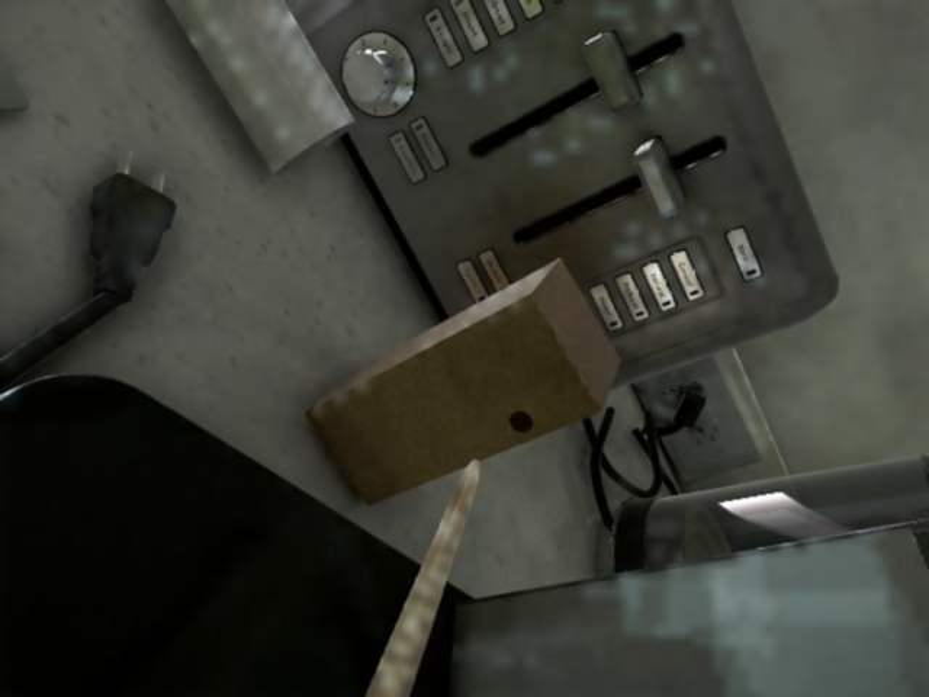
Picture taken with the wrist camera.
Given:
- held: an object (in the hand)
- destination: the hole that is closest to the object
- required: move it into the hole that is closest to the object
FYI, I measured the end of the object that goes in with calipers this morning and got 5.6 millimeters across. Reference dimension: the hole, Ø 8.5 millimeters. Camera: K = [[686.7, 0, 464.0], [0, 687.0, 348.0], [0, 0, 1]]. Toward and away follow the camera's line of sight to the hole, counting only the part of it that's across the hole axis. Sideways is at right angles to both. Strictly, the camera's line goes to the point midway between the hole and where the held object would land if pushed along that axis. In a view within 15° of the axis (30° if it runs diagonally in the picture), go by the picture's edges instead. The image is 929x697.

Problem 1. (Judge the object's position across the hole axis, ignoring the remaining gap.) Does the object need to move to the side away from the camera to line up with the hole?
No
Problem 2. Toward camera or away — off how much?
3 mm away from the camera.
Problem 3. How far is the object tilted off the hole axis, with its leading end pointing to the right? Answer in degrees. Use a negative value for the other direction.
-4
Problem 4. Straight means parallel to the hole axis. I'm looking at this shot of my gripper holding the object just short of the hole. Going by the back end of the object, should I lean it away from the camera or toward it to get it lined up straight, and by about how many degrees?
Away from the camera, 19°
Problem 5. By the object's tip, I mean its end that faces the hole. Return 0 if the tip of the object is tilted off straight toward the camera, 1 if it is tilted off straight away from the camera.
1
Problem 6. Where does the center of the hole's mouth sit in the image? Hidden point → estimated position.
(520, 421)
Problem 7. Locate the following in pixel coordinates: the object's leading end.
(475, 462)
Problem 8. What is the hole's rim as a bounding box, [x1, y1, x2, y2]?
[509, 411, 532, 432]
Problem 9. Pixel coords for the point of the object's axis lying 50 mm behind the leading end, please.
(451, 525)
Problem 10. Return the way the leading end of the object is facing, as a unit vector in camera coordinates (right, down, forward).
[0.13, -0.15, 0.98]
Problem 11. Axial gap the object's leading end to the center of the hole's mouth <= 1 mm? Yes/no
No
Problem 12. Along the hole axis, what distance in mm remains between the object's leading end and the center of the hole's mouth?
30 mm
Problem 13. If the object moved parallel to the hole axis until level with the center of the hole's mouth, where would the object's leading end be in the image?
(503, 418)
